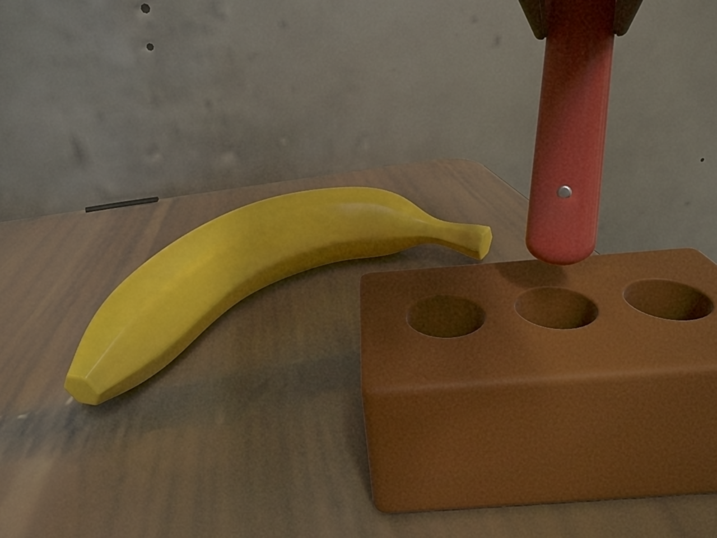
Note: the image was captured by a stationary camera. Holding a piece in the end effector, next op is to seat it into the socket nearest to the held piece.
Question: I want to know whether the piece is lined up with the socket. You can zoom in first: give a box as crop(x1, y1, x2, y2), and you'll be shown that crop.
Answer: crop(327, 0, 717, 390)
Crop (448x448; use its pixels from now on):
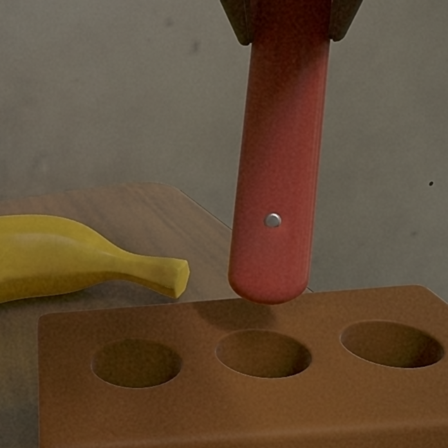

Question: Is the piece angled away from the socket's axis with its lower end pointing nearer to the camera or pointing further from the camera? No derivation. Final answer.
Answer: Nearer

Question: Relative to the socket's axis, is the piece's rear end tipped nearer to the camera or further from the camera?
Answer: Further

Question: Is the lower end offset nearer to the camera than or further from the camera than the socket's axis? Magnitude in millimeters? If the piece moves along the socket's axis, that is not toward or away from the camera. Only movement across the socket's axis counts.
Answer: Further, 4.7 mm

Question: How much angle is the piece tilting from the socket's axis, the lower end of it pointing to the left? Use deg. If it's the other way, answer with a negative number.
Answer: 1

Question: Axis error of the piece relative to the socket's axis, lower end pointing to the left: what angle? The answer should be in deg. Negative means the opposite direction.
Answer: 1
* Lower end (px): (264, 303)
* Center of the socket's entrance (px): (262, 352)
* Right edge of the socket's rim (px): (311, 356)
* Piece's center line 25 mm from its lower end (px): (276, 187)
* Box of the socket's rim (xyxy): [215, 329, 311, 377]
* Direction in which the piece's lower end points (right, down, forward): [-0.03, 0.98, 0.17]
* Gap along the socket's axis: 9.7 mm
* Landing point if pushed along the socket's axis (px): (261, 341)
